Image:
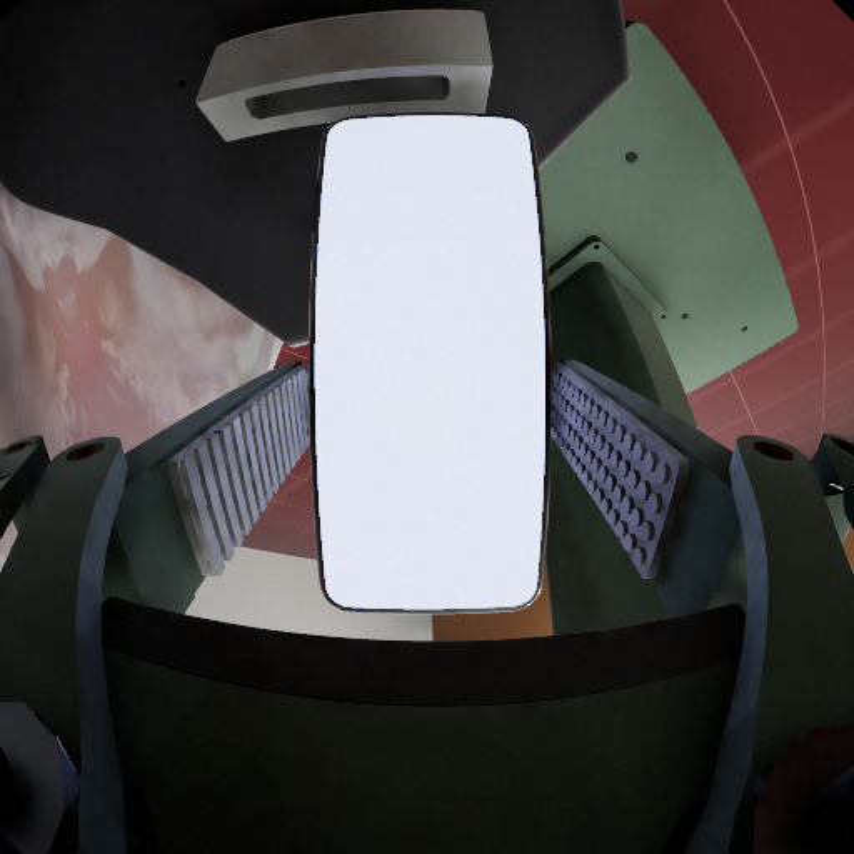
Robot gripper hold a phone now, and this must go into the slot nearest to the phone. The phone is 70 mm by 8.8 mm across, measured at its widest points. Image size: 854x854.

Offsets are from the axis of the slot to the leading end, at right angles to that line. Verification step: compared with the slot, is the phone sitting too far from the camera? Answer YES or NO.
NO
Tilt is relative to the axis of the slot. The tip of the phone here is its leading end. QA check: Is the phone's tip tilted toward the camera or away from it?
The tip is tilted 3° toward the camera.
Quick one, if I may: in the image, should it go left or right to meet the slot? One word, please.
left
